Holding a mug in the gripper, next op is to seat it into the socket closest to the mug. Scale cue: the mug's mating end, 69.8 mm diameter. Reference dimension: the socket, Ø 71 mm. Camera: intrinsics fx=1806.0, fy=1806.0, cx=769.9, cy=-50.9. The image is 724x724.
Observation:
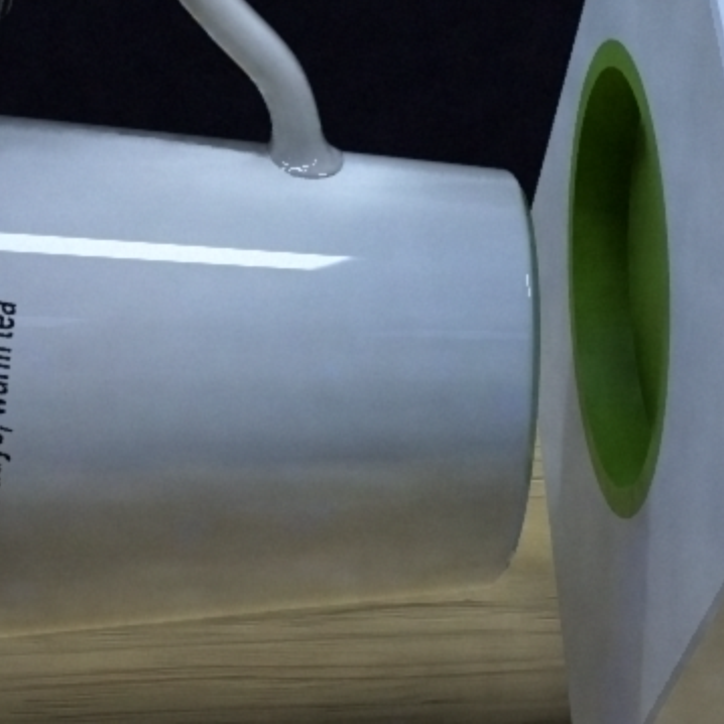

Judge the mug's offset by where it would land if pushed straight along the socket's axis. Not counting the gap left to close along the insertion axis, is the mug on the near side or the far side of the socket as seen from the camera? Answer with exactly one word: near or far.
far
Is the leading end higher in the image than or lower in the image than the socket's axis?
Lower
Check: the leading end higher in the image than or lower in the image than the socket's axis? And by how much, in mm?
Lower, 15.6 mm
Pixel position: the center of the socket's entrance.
(612, 274)
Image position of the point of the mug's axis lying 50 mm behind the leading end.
(195, 371)
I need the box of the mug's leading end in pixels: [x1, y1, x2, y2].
[473, 171, 543, 585]
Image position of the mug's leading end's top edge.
(513, 172)
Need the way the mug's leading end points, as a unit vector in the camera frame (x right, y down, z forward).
[0.95, 0.08, 0.30]
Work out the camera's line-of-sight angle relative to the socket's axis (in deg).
78 deg
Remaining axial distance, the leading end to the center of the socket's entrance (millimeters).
18.0 mm
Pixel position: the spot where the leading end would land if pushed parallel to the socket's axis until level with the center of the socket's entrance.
(609, 366)
